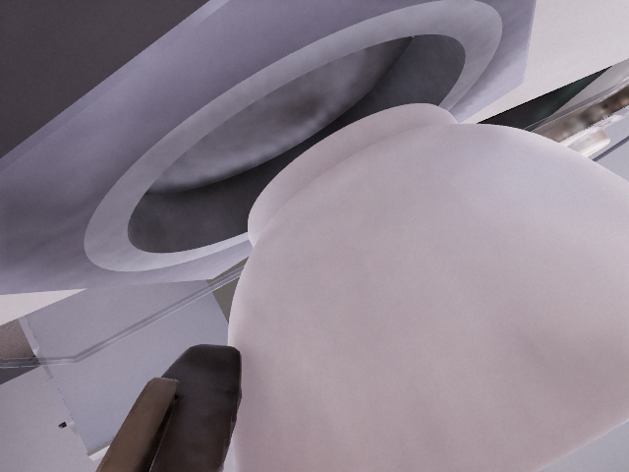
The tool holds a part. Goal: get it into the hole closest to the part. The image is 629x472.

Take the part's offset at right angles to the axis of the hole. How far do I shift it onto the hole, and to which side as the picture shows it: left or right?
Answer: 7.2 mm to the left

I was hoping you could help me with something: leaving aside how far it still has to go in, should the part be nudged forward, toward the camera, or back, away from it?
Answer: forward

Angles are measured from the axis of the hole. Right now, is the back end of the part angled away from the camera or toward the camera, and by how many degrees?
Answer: Toward the camera, 8 degrees
